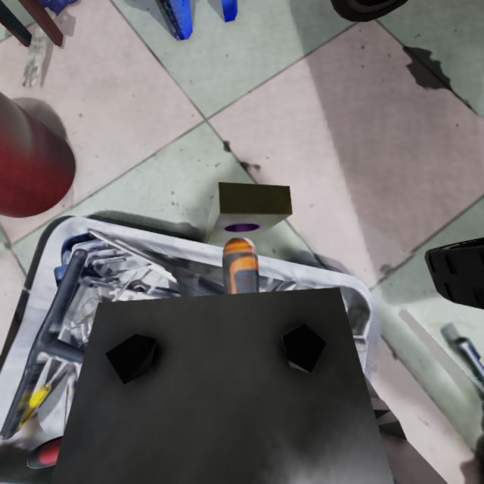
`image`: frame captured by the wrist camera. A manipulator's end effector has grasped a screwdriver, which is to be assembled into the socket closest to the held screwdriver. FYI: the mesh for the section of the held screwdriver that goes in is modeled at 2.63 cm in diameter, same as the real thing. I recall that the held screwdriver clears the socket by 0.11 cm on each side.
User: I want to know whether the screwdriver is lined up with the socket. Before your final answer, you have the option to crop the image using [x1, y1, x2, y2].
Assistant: [170, 210, 290, 330]
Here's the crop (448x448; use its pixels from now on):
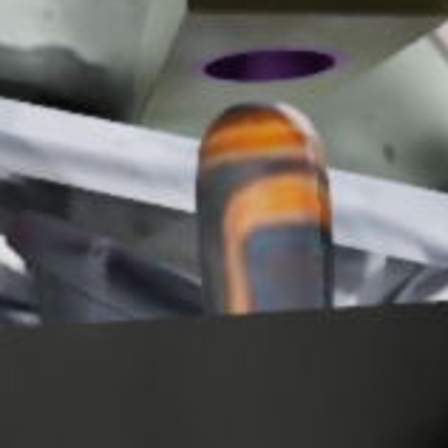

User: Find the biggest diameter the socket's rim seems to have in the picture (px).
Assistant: 134

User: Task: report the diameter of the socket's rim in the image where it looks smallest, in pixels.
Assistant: 31

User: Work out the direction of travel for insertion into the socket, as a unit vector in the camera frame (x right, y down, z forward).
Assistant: [-0.06, -0.99, 0.16]

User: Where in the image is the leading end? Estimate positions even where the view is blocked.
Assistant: (257, 105)

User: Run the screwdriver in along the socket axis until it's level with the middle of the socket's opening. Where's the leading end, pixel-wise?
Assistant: (255, 67)

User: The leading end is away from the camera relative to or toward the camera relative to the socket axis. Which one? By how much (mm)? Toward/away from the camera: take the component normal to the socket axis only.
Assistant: Hard to tell from this view: probably between 6.0 mm toward and 5.0 mm away. I'd look again from closer, or from another side.

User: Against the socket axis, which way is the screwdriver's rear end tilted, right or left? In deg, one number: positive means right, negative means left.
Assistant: 0

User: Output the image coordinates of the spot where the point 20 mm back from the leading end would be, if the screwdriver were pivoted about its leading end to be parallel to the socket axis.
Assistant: (263, 199)

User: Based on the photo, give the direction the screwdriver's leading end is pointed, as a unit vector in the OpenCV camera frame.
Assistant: [-0.06, -0.96, 0.26]

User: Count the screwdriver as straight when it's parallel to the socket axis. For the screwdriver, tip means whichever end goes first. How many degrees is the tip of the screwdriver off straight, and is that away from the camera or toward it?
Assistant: 6°, away from the camera

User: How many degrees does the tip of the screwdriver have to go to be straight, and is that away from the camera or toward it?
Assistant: 6°, toward the camera

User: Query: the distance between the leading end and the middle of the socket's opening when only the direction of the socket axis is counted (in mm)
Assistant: 8.3

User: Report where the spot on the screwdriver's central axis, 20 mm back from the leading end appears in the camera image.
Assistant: (263, 198)

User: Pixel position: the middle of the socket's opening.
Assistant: (269, 67)

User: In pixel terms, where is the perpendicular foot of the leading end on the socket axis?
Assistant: (272, 104)
